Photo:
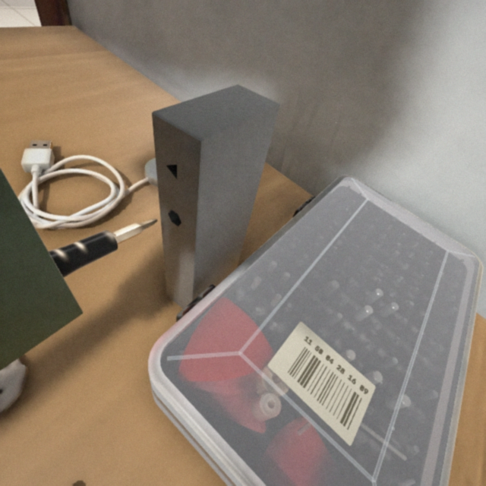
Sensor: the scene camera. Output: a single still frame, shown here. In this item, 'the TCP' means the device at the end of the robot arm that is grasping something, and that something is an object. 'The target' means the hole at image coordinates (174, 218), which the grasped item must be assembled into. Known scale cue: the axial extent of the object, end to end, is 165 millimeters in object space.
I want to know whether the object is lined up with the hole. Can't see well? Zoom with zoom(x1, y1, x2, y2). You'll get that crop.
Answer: zoom(70, 160, 210, 300)
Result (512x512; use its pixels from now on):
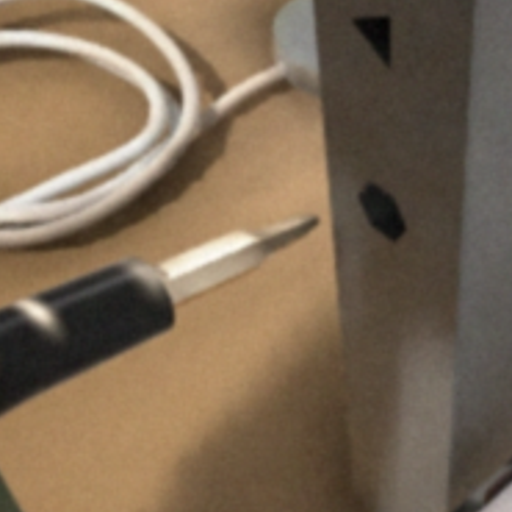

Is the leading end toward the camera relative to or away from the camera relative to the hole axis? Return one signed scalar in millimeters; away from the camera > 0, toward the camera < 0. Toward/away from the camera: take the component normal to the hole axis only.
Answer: 7

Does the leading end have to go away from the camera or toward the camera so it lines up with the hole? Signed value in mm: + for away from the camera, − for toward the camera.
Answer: -7

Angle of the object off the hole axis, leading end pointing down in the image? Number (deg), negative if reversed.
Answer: 7

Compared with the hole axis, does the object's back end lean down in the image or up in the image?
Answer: Up

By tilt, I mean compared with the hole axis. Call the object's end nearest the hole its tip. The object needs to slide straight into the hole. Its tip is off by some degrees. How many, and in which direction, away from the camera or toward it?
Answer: 9 degrees, away from the camera.

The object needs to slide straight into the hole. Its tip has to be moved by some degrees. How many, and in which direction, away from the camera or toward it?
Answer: 9 degrees, toward the camera.
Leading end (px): [317, 219]
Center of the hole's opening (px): [381, 212]
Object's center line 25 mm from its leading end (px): [74, 327]
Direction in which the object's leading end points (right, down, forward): [0.54, -0.41, 0.73]
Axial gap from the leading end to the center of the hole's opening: 3 mm
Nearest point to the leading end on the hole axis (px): [361, 225]
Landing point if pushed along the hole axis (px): [337, 206]
